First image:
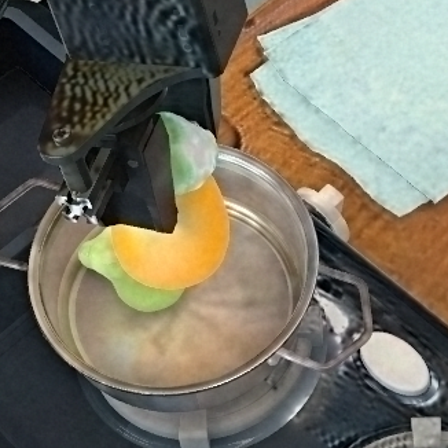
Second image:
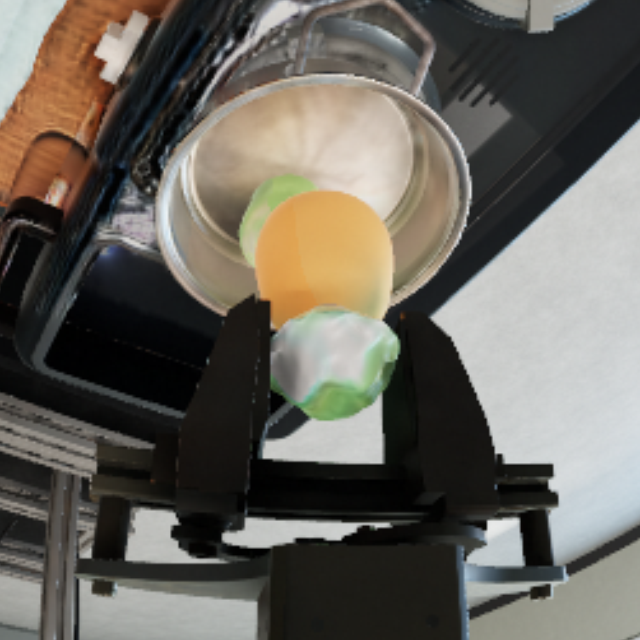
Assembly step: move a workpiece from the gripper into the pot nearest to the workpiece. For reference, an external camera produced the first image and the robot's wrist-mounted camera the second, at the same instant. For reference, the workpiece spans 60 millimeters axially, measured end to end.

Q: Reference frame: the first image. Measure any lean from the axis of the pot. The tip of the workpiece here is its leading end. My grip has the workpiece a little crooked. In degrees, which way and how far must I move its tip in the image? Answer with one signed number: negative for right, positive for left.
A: -6°
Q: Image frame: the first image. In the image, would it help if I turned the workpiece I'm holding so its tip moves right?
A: Yes
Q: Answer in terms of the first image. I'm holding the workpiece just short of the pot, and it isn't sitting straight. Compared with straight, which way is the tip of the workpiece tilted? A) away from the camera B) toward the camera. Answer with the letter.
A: B
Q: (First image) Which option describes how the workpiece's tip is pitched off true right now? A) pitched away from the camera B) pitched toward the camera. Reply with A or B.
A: B
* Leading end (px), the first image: [171, 247]
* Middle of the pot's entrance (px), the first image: [171, 260]
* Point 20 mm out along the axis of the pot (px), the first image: [164, 229]
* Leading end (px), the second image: [322, 240]
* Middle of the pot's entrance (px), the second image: [317, 223]
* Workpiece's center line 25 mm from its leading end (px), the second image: [326, 296]
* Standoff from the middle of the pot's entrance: 9.4 mm
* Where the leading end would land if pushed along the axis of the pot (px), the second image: [318, 221]
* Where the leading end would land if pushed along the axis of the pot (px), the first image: [174, 261]
